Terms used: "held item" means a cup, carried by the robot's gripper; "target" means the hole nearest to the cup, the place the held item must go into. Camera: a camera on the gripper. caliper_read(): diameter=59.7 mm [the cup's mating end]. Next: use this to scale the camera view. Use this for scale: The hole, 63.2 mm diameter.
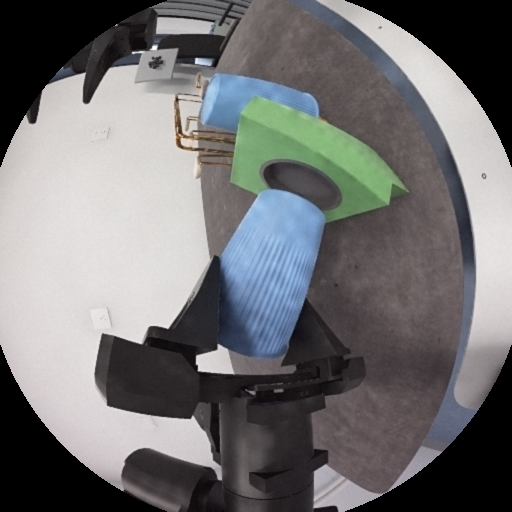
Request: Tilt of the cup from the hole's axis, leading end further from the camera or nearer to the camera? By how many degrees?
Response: 3° nearer
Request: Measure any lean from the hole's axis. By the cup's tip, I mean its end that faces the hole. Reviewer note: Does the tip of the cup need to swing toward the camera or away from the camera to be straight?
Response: The tip needs to swing 3° away from the camera.
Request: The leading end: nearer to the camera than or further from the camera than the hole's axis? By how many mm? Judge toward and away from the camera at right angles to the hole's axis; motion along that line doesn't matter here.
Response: 6.8 mm further
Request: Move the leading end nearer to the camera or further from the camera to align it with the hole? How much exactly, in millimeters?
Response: 6.8 mm nearer
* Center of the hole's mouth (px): [299, 188]
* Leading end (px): [292, 207]
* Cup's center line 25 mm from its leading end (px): [280, 234]
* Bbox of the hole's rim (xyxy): [263, 162, 337, 208]
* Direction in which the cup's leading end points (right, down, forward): [0.40, -0.92, 0.02]
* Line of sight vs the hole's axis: 62°
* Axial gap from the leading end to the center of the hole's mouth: 15.3 mm
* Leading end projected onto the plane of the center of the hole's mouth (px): [298, 191]
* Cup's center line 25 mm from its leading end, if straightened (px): [280, 234]
